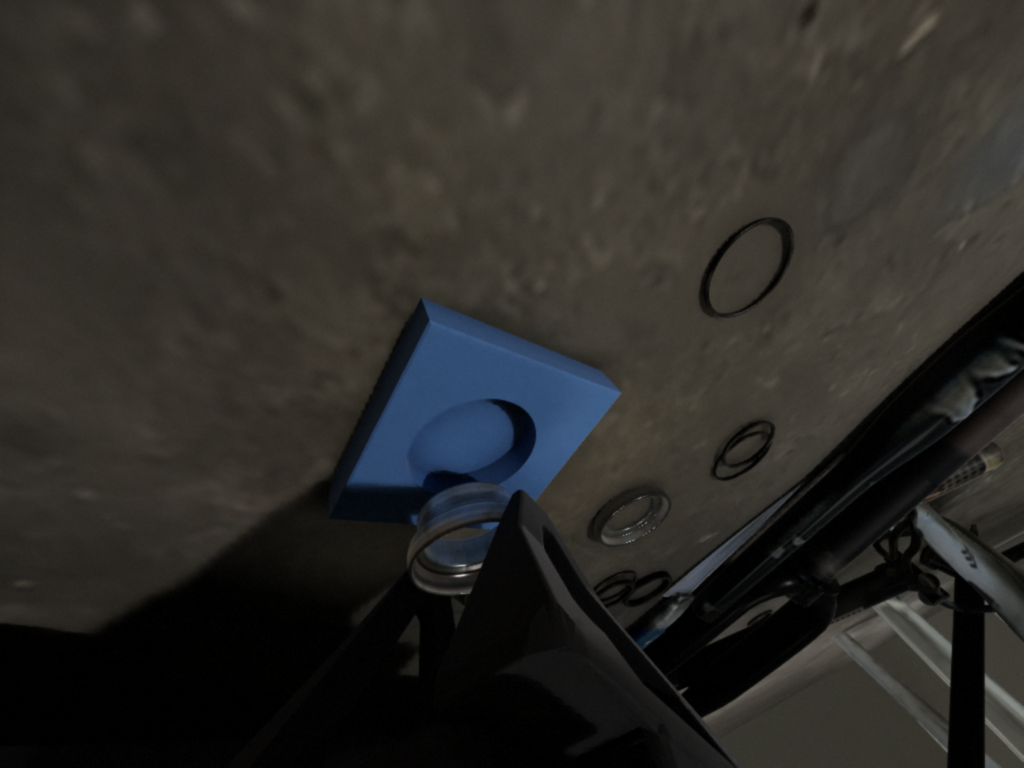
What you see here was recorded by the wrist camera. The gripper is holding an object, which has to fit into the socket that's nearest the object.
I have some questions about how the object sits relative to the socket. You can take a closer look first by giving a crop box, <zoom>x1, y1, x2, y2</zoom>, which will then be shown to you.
<zoom>340, 300, 630, 590</zoom>
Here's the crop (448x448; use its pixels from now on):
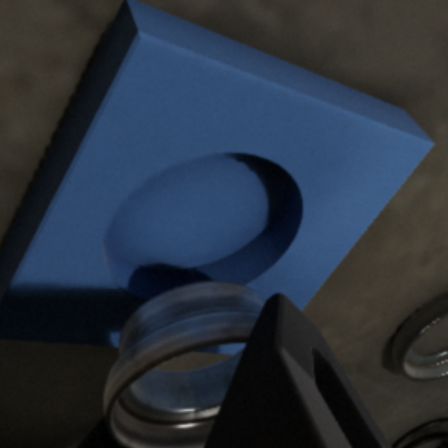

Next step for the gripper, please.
Swing the object's rear end 4° right, pivoting on its leading end. Move the object 8.9 mm right and 18.9 mm towards the camera. Then guide it straight in.

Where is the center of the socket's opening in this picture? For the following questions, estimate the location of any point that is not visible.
(207, 234)

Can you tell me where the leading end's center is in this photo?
(195, 329)

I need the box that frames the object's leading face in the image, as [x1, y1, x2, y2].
[118, 279, 268, 374]

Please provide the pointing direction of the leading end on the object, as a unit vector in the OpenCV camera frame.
[-0.26, -0.59, 0.76]

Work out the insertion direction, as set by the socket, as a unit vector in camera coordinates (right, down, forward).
[-0.33, -0.58, 0.75]

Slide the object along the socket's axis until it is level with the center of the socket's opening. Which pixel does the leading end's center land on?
(186, 298)

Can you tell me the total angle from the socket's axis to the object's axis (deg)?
4
